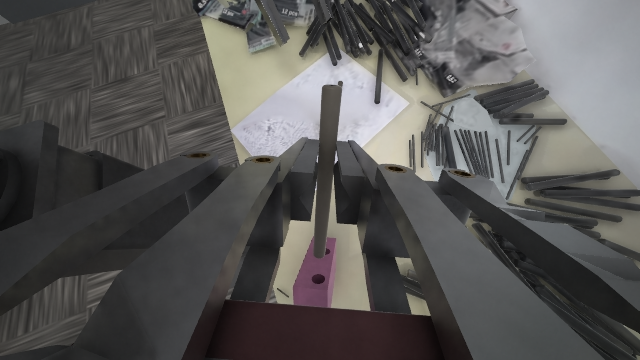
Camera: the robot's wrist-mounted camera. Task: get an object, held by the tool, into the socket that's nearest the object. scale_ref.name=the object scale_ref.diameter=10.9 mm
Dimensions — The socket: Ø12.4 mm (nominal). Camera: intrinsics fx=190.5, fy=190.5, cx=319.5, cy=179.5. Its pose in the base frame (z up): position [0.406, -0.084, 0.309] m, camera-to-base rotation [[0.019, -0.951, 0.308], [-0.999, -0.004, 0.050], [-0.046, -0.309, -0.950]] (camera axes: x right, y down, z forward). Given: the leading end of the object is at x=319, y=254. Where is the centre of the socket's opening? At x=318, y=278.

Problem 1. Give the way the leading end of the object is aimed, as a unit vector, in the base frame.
[-0.65, 0.08, -0.76]

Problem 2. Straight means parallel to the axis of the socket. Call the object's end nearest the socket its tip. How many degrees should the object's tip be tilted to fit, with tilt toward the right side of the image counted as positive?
3.2°

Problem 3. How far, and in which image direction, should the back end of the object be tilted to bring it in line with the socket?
3.2° to the left

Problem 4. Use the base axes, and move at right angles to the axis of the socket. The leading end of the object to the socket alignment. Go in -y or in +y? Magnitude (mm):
0.7 mm +y

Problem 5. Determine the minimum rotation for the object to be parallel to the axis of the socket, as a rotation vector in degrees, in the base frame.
[-2, 18, 4]

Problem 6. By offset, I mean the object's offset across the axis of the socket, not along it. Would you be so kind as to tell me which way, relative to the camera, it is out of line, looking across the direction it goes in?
Away from the camera

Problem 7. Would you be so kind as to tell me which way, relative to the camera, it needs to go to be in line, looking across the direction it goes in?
Toward the camera

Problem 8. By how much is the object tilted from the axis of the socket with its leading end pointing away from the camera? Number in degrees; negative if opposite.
18.5

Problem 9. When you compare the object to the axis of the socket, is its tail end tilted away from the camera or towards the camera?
Towards
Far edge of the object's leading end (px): x=319, y=249
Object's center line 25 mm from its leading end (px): x=320, y=234
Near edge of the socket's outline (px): x=318, y=283
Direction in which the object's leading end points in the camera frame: [-0.05, 0.85, 0.52]
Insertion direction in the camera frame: [0.01, 0.97, 0.23]
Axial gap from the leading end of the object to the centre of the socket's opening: 23.7 mm
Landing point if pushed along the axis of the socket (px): x=319, y=276
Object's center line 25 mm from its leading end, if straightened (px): x=318, y=229
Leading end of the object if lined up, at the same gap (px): x=318, y=256
